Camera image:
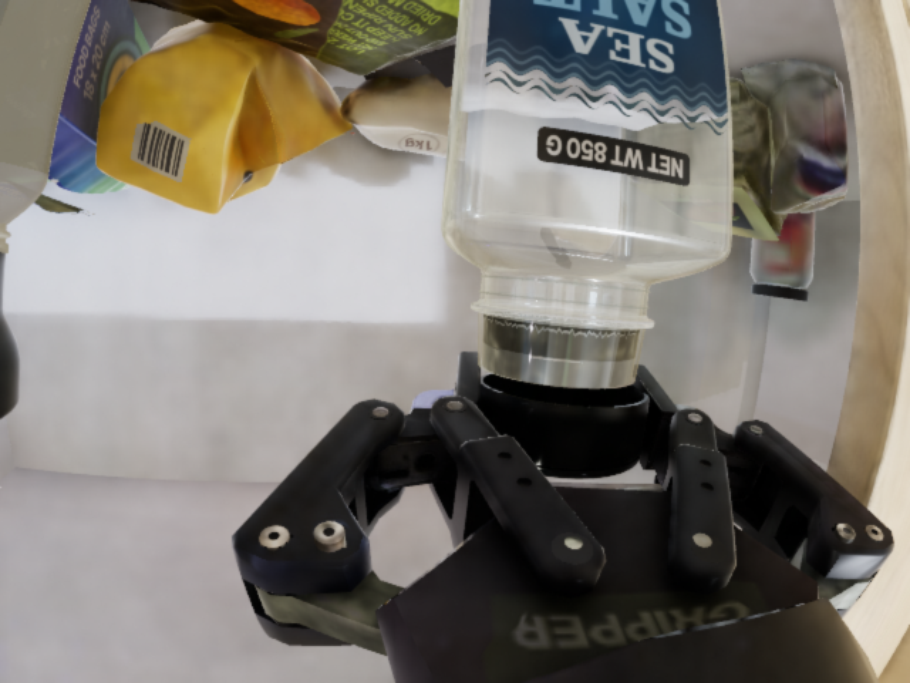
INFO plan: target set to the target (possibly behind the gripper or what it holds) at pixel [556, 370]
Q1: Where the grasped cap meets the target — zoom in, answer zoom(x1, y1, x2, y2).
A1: zoom(380, 290, 670, 580)
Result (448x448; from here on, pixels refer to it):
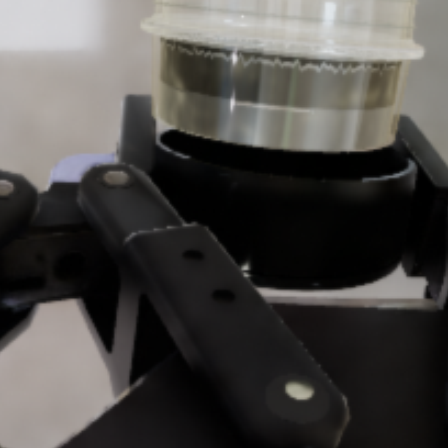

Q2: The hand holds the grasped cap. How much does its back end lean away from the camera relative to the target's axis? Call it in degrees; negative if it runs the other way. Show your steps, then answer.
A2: Leading end at (284, 147)
20 mm back along its center line: (273, 240)
If it were straight, that would be at (272, 240)
The difference has a component of 0.5 px toward the camera
At about 1.56 px/mm, that's 0.5 / 1.56 = 0.3 mm
Its back end leans asin(0.3 / 20) = 1° that way, so its leading end points away from the camera
So: -1
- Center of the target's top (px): (273, 123)
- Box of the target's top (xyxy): [151, 101, 393, 152]
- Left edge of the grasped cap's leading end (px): (153, 133)
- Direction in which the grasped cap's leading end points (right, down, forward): [0.07, -0.99, -0.12]
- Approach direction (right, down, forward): [0.07, -0.99, -0.13]
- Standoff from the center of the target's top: 5.2 mm
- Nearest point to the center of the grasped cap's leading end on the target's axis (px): (270, 149)
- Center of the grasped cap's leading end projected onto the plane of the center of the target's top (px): (287, 122)
